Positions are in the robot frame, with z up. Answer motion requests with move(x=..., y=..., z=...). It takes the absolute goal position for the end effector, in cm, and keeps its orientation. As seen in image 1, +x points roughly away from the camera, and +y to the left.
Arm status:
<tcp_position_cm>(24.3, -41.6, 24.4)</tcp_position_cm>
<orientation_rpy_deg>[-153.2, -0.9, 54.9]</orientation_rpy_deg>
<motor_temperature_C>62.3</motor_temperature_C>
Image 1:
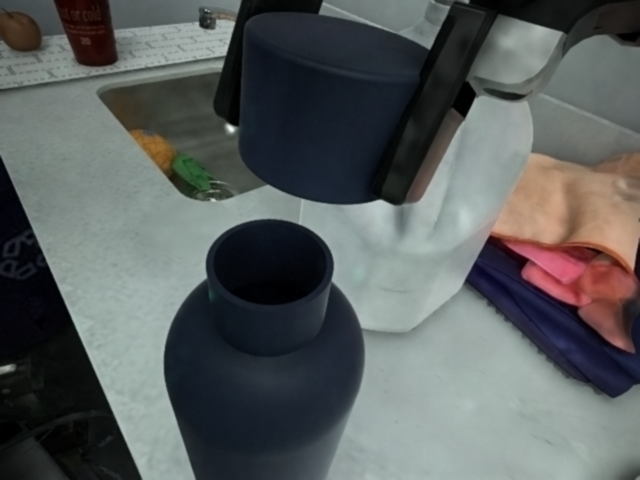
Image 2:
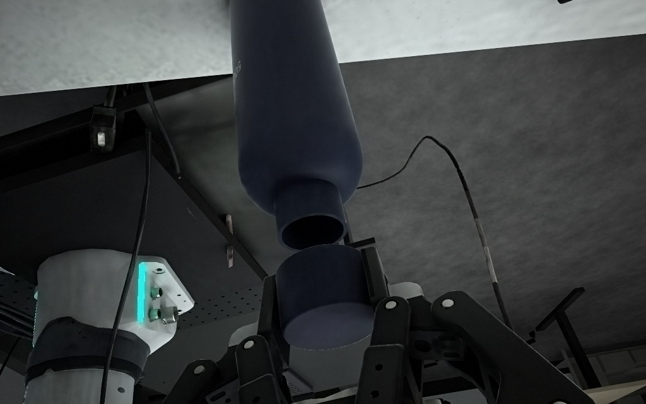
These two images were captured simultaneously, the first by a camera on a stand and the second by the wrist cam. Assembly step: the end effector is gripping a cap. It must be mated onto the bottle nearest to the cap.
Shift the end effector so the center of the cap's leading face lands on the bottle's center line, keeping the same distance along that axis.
move(x=23.4, y=-40.5, z=24.4)
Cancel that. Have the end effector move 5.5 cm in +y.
move(x=24.3, y=-36.1, z=24.4)
